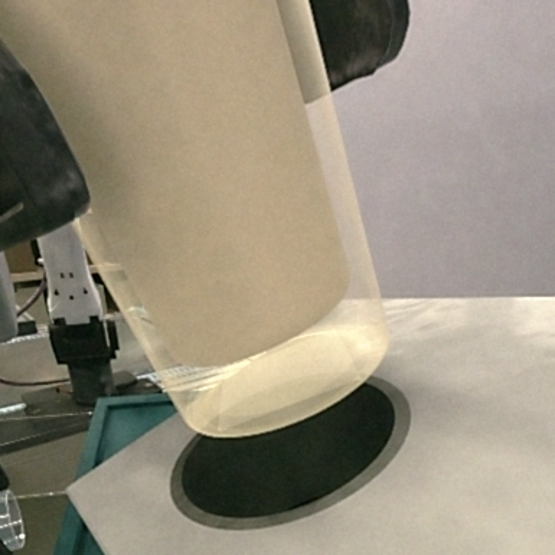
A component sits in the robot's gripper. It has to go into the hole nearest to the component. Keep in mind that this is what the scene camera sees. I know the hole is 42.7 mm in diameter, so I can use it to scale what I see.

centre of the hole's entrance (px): (280,437)
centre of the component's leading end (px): (281,375)
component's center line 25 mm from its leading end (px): (228,245)
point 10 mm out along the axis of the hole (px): (262,394)
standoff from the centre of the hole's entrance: 9.1 mm
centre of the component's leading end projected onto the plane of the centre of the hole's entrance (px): (296,413)
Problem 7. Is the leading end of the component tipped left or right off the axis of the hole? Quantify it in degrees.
1.0 degrees right
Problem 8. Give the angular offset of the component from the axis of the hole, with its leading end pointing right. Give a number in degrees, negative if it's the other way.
1.0
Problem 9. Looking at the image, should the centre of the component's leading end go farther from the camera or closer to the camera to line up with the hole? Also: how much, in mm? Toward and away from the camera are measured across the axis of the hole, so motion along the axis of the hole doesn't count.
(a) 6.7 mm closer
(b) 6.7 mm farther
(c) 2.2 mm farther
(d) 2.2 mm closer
a
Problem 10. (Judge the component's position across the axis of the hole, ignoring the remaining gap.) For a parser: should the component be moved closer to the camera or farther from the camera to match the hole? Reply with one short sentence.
It should be moved closer to the camera.
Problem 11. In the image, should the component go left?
Yes
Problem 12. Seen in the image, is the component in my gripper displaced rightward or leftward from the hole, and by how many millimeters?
Rightward, 4.6 mm
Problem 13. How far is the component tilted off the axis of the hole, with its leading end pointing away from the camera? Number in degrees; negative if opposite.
-0.3
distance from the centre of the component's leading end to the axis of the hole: 8.1 mm
